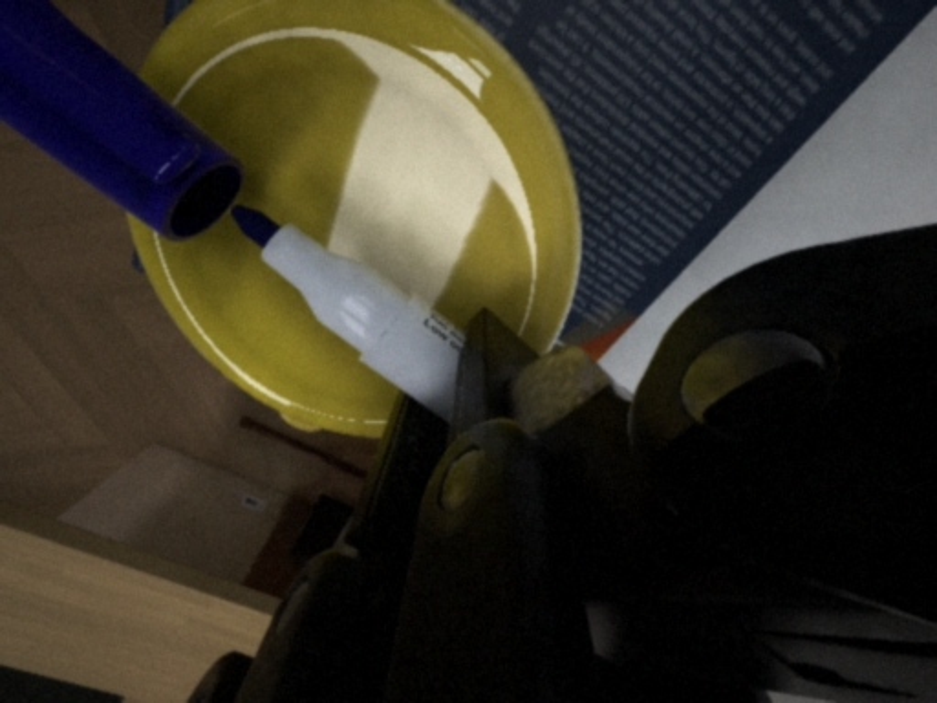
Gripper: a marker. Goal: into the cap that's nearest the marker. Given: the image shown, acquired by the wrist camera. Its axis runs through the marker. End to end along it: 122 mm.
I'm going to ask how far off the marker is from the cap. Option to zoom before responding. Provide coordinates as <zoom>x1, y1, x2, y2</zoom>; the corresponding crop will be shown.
<zoom>100, 110, 370, 380</zoom>
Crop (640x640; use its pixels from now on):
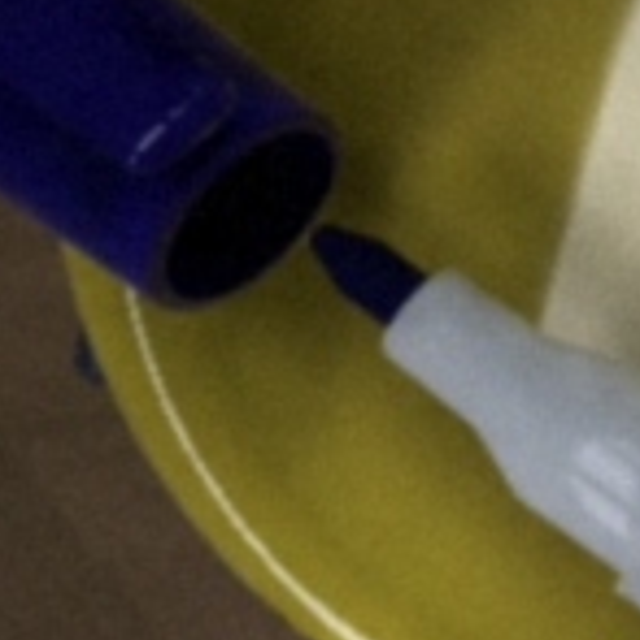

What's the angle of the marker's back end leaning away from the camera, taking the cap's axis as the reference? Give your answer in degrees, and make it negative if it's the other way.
-1

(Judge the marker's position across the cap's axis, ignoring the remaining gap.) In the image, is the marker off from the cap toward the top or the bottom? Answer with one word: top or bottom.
top

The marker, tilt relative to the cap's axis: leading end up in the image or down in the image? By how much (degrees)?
0°

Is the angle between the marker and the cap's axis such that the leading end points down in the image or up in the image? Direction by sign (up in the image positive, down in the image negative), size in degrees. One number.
0
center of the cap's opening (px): (255,217)
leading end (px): (312,230)
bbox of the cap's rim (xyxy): [166, 131, 332, 299]
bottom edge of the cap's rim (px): (181,297)
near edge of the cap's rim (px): (208,183)
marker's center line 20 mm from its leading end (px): (580,434)
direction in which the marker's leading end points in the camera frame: [-0.74, -0.60, -0.30]
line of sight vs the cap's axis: 69°
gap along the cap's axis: 2.7 mm
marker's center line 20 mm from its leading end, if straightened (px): (579,436)
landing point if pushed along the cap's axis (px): (271,197)
